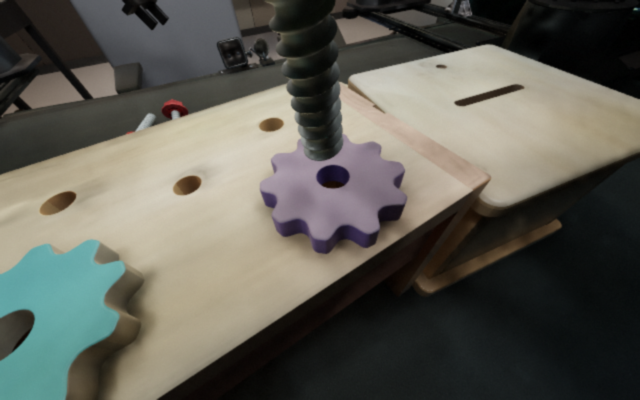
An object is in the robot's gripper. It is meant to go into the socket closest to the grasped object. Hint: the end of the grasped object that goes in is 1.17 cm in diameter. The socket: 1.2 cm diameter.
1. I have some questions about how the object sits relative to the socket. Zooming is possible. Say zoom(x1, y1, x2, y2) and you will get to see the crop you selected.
zoom(130, 0, 450, 320)
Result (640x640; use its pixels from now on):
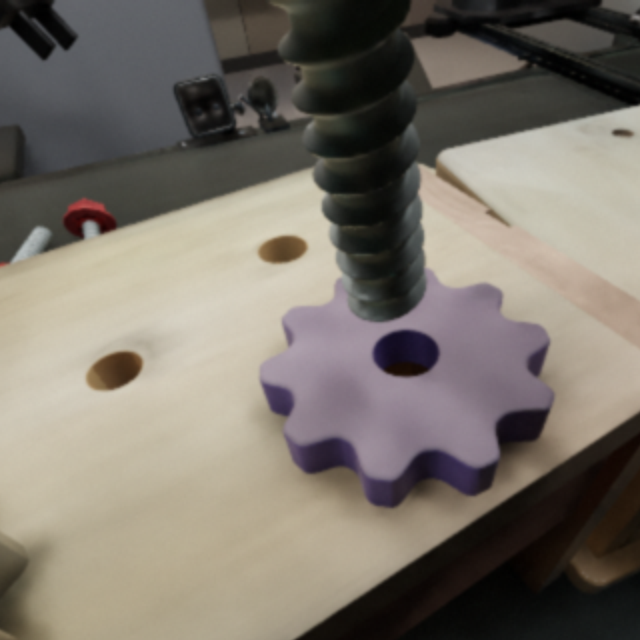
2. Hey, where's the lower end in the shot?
(384, 299)
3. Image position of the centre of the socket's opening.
(405, 352)
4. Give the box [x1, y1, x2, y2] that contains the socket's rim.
[372, 329, 439, 376]
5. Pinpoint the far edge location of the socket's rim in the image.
(404, 329)
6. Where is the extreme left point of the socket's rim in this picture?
(372, 353)
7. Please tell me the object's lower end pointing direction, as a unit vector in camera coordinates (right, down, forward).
[0.13, 0.49, 0.86]
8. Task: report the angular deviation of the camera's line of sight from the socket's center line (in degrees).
45.4°
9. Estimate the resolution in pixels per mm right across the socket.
5.5
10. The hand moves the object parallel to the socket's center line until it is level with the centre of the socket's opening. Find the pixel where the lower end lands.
(388, 376)
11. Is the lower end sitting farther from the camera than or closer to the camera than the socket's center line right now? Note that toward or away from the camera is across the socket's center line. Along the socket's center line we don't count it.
Closer
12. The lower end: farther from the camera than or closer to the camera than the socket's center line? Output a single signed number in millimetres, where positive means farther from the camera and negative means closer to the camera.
-5.9
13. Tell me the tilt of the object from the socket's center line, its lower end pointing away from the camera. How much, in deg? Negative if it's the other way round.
9.8
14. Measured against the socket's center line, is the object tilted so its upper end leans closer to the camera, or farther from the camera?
Closer
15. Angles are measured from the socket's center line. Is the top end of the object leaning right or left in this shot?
Left.
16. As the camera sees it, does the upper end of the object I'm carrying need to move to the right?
Yes
